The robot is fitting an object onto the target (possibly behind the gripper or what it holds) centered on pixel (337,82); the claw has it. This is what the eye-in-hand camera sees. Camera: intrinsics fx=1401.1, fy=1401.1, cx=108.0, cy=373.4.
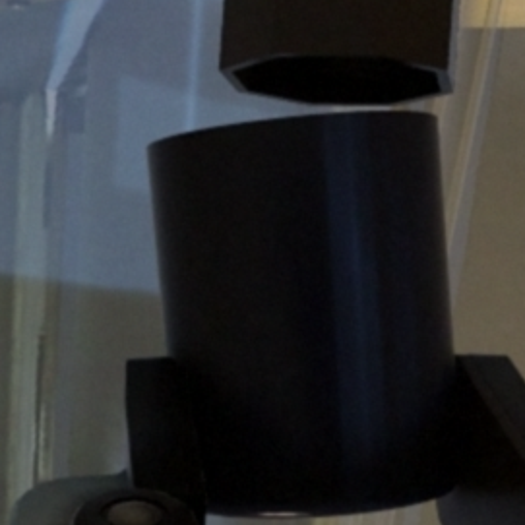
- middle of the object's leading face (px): (289, 133)
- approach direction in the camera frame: [0.07, -1.00, 0.02]
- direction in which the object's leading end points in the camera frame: [-0.09, -0.99, -0.05]
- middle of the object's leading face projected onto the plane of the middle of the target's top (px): (293, 74)

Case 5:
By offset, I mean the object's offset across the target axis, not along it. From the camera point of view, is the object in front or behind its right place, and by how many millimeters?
In front, 2.9 mm

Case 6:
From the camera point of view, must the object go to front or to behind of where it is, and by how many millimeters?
To behind, 2.9 mm

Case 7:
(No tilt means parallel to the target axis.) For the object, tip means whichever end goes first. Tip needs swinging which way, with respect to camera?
Away from the camera.

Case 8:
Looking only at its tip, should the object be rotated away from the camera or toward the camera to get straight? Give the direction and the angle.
Away from the camera, 5°

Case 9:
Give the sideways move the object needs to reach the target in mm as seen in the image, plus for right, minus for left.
+5.2 mm

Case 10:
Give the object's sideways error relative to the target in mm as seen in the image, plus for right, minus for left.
-5.2 mm

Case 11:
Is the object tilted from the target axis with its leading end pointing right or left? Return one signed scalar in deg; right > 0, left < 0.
-9

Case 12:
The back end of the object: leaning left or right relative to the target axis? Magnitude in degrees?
9° right
